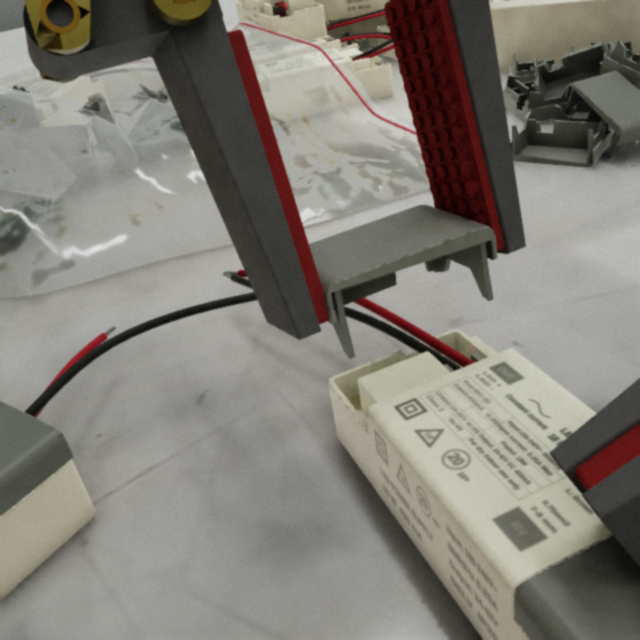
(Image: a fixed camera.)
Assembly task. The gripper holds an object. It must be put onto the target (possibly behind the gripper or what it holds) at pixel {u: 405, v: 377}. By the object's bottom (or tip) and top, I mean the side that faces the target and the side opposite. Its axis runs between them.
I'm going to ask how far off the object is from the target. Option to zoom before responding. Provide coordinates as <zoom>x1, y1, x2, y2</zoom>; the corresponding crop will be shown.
<zoom>240, 130, 550, 440</zoom>
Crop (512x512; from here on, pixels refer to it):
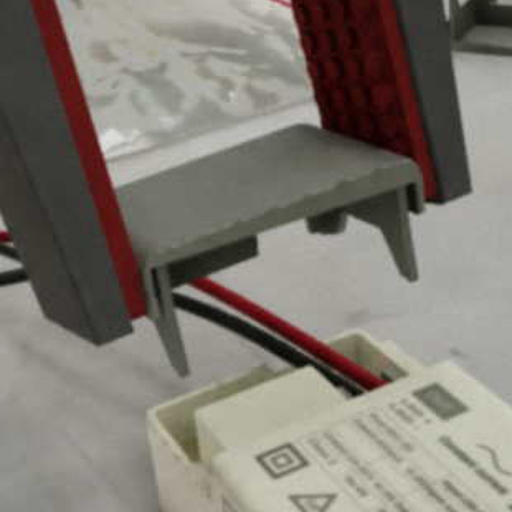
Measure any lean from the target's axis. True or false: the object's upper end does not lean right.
true
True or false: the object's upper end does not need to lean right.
false
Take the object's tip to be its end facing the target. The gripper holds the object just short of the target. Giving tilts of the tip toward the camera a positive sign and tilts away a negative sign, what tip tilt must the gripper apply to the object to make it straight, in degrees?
-7°
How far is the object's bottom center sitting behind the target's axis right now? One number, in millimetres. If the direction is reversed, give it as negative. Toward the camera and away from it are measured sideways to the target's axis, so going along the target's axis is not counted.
0
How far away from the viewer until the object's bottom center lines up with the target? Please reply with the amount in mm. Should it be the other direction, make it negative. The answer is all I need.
0
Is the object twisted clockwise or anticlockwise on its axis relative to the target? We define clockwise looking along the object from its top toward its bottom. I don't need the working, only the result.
anticlockwise
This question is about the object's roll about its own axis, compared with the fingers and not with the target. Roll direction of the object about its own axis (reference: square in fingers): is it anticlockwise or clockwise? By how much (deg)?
anticlockwise, 1 degree
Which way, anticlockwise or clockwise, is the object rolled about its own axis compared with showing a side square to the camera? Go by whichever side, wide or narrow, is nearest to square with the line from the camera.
anticlockwise
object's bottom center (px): (261, 300)
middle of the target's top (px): (273, 408)
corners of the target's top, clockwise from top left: (190, 410), (311, 362), (358, 406), (231, 458)
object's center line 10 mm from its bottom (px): (249, 233)
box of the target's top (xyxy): [190, 362, 358, 458]
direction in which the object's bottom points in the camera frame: [0.20, 0.88, 0.43]
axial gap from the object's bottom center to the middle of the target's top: 18 mm
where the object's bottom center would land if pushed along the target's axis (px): (272, 406)
